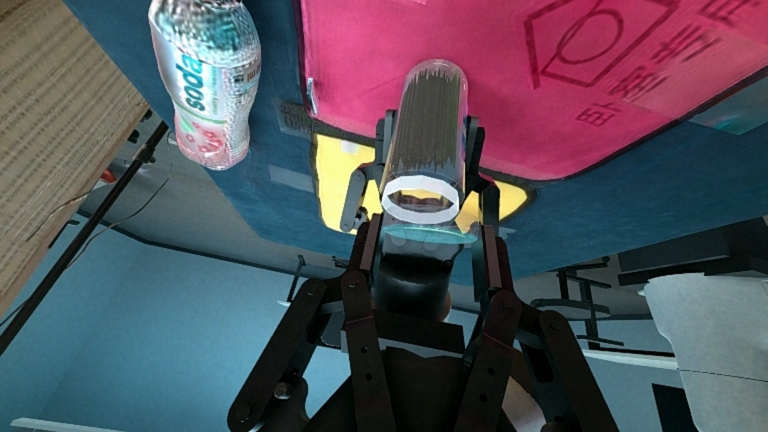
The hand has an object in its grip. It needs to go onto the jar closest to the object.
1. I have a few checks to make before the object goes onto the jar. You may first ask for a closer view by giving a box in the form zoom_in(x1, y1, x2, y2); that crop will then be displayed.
zoom_in(350, 100, 530, 280)
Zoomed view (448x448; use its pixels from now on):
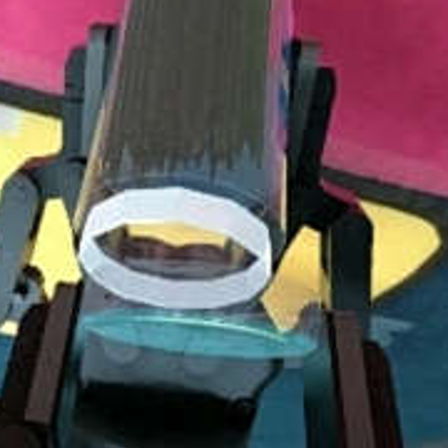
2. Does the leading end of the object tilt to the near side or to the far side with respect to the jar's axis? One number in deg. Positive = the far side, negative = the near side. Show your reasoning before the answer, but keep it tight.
If it were straight, the object would be seen about 64° from end-on
It's seen about 78° from end-on
Its back end leans 78 - 64 = 14° to the far side, so its leading end points to the near side
Answer: -14
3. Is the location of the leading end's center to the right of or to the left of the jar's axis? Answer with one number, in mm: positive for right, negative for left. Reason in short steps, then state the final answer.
Leading end at (199, 290), jar at (171, 269)
Gap along the axis ≈ 7.1 mm
Pushed straight on, it lands at (202, 264)
Its miss has a component of 30.2 px right
Scale that way ≈ 4.05 px/mm
Offset = 30.2 / 4.05 = 7.5 mm
Answer: 7.5
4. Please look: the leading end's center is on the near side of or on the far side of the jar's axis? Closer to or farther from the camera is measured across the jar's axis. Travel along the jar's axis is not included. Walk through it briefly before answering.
Leading end at (199, 290), jar at (171, 269)
Gap along the axis ≈ 7.1 mm
Pushed straight on, it lands at (202, 264)
Its miss has a component of 8.7 px to the near side
Scale that way ≈ 1.9 px/mm
Offset = 8.7 / 1.9 = 4.6 mm
Answer: Near side
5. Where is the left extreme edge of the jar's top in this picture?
(78, 259)
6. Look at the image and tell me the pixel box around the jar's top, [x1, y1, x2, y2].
[78, 218, 268, 309]
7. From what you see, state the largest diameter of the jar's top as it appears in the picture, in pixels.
191
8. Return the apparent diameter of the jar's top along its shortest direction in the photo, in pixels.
89
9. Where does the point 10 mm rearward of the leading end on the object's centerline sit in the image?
(195, 331)
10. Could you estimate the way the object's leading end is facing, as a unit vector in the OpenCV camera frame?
[0.13, -0.97, 0.20]
